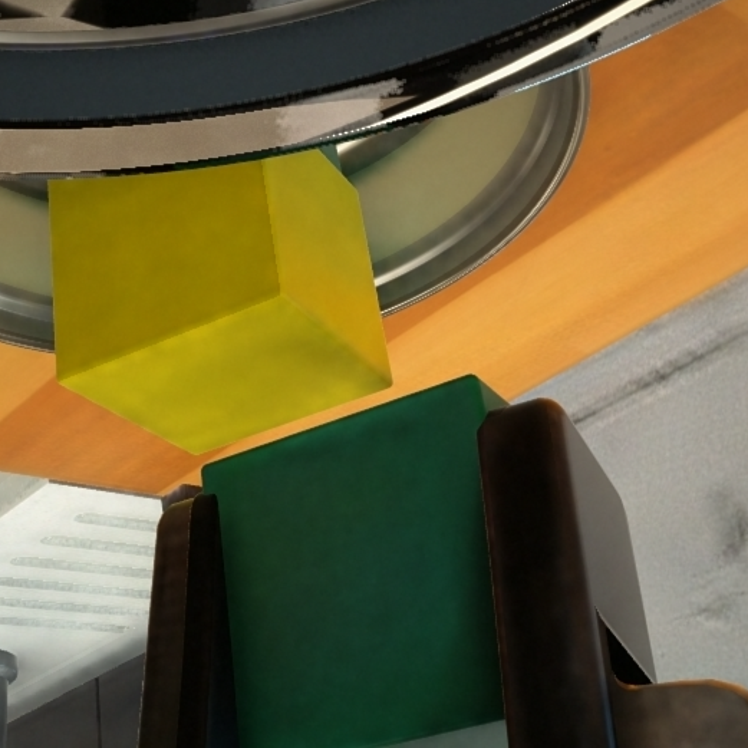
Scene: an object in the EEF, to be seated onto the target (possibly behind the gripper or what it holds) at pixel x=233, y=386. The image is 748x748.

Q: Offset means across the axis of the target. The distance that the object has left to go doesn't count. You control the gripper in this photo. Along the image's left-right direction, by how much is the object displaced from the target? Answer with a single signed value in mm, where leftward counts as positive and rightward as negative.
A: -16.2 mm
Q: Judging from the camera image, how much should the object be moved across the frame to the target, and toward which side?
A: 16.2 mm toward the left
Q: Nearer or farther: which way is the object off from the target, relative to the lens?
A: Nearer
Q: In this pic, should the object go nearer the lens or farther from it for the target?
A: Farther
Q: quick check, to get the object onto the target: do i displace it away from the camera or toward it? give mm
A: away from the camera, 12.0 mm
